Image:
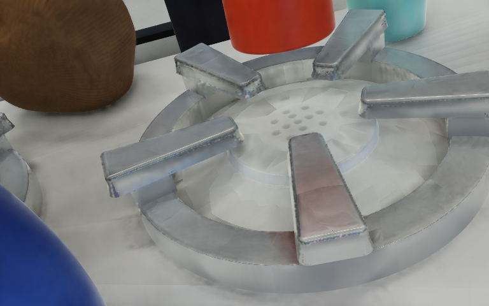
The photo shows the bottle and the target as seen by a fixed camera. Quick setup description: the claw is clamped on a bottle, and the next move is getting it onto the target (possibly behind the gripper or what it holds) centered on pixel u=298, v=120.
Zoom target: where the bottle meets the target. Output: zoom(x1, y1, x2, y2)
zoom(120, 0, 350, 230)
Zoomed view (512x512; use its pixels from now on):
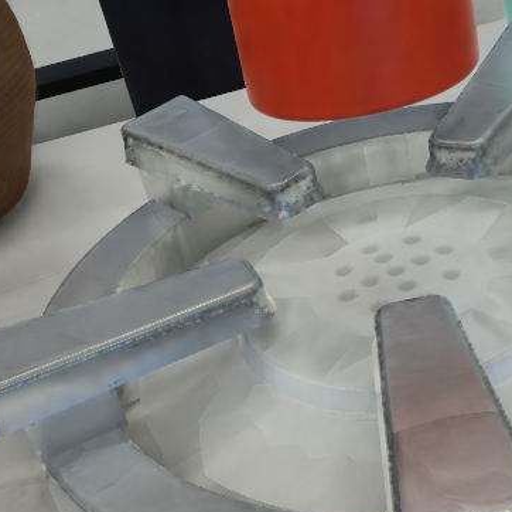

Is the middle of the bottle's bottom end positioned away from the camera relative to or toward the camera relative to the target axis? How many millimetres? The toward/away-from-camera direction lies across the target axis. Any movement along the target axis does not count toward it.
5.0 mm away

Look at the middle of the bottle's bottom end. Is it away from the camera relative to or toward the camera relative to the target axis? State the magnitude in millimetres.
5.0 mm away
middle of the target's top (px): (396, 268)
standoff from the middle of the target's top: 31.4 mm
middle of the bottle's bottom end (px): (363, 81)
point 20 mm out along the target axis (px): (378, 162)
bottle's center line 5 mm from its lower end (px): (358, 49)
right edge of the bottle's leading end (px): (479, 58)

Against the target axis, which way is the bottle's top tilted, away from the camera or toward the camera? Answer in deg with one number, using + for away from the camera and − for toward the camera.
6

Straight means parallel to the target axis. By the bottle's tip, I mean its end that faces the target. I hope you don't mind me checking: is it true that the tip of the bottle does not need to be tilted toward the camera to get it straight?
Yes
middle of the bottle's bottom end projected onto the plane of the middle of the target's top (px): (392, 252)
